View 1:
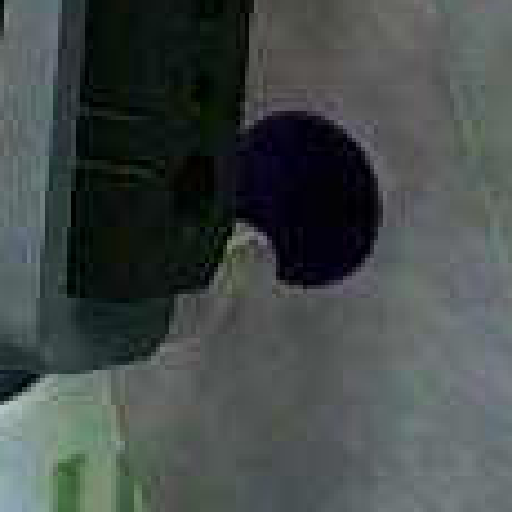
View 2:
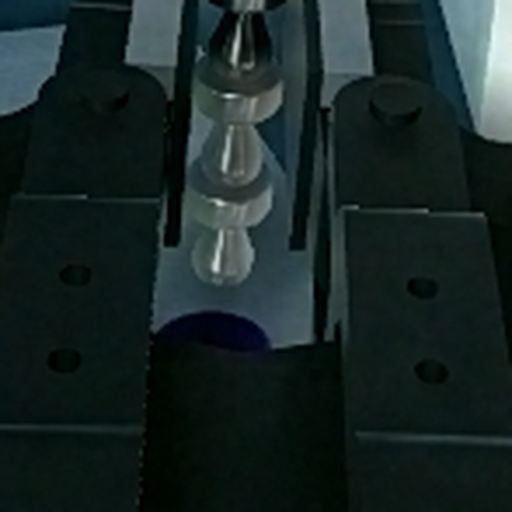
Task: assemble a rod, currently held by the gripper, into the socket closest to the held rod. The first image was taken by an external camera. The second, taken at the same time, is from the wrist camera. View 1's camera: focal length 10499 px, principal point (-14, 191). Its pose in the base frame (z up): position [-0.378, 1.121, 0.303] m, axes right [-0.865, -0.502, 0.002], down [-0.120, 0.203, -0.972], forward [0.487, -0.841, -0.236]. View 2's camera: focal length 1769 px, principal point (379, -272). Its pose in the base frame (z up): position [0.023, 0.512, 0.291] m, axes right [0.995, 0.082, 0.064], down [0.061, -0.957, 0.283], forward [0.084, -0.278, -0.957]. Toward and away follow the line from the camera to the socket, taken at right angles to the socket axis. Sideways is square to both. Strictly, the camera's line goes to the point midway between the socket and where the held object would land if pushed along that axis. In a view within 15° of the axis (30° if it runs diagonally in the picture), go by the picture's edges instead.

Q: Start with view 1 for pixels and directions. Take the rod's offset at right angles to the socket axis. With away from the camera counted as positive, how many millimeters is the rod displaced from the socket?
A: 2.3 mm
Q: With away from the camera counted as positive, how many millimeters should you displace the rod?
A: -2.3 mm
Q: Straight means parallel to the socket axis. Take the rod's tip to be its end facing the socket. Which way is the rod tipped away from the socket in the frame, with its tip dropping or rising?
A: dropping
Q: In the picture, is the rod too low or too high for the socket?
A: It's too low in the picture.
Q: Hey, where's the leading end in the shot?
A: (246, 262)
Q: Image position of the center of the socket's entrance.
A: (302, 199)
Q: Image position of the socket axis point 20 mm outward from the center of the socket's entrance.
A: (185, 249)
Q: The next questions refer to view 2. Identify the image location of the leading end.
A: (221, 272)
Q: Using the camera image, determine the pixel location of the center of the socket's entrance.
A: (211, 346)
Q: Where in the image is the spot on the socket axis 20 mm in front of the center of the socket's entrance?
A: (220, 207)
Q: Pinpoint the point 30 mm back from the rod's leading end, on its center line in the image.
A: (238, 78)
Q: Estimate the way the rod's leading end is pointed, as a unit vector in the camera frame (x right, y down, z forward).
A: [-0.10, 0.91, 0.40]
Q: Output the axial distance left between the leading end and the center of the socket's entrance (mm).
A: 8.4 mm
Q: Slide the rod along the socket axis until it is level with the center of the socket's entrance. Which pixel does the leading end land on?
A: (217, 329)
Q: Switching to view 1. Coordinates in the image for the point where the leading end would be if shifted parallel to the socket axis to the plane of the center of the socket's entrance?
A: (294, 241)
